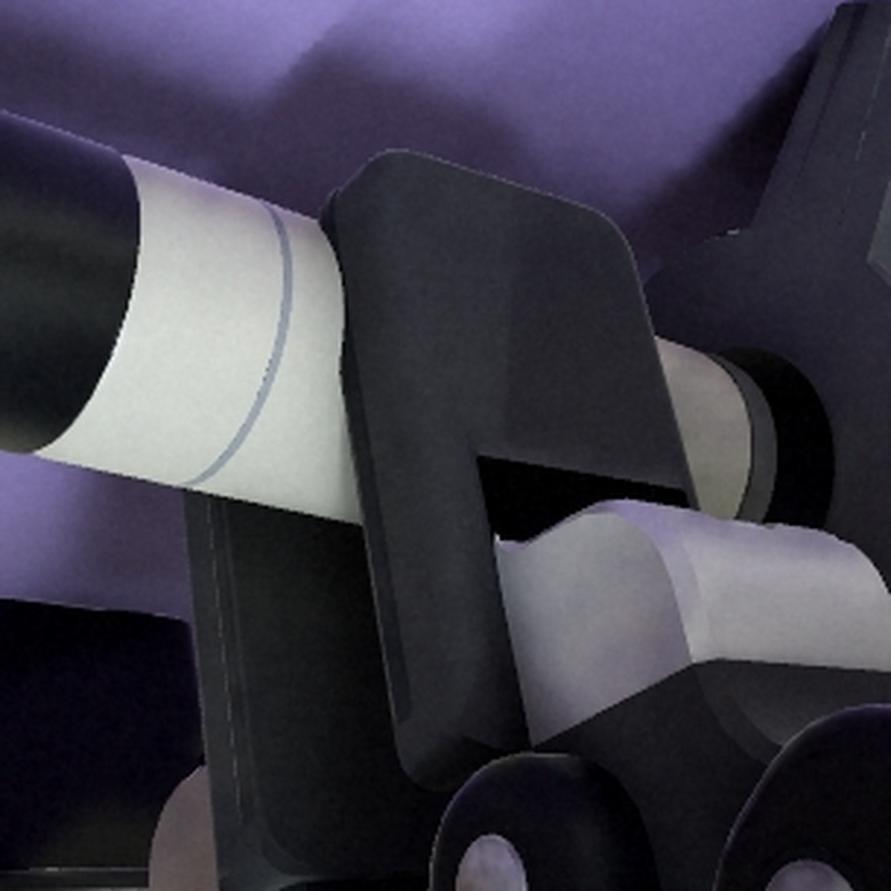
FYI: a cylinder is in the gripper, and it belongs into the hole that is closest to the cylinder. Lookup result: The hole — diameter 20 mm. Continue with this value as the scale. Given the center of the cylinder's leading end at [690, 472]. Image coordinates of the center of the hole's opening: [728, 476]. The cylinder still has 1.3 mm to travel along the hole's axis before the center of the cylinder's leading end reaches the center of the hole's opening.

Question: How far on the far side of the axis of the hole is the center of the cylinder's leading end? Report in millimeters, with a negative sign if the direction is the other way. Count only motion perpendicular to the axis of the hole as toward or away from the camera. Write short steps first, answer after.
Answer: Leading end at [690, 472], hole at [728, 476]
Gap along the axis ≈ 1.3 mm
Pushed straight in, it lands at [702, 475]
Its miss has a component of 25.9 px further from the camera
Scale that way ≈ 9.73 px/mm
Offset = 25.9 / 9.73 = 2.7 mm
So: 2.7

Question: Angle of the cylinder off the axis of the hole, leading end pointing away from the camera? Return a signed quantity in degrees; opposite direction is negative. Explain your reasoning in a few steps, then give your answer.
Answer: Leading end at [690, 472]
50 mm back along its center line: [82, 304]
If it were straight, that would be at [89, 351]
The difference has a component of 19.3 px further from the camera
At about 7.69 px/mm, that's 19.3 / 7.69 = 2.5 mm
Its back end leans asin(2.5 / 50) = 3° that way, so its leading end points nearer to the camera
So: -3

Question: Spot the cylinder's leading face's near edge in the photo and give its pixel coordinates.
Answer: [777, 490]

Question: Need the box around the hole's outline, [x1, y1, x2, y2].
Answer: [633, 347, 834, 609]

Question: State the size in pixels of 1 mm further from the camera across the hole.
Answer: 9.9

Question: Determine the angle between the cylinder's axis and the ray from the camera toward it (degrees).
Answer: 46

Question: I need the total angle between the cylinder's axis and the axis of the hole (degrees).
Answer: 4
